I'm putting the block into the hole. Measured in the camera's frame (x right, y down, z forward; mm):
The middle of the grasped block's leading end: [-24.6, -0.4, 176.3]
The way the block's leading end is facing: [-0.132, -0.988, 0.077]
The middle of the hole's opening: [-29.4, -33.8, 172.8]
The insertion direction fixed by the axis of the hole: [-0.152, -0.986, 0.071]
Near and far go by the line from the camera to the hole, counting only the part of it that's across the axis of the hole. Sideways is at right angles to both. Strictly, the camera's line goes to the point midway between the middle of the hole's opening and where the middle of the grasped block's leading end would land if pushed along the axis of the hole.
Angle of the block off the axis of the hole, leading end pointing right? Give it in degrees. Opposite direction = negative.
1

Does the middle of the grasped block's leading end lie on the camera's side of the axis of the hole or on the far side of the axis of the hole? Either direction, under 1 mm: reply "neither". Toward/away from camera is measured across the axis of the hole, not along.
Far side

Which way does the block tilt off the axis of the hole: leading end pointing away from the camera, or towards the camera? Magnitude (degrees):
0°

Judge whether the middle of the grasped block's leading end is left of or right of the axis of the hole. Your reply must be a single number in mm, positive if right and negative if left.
0.5
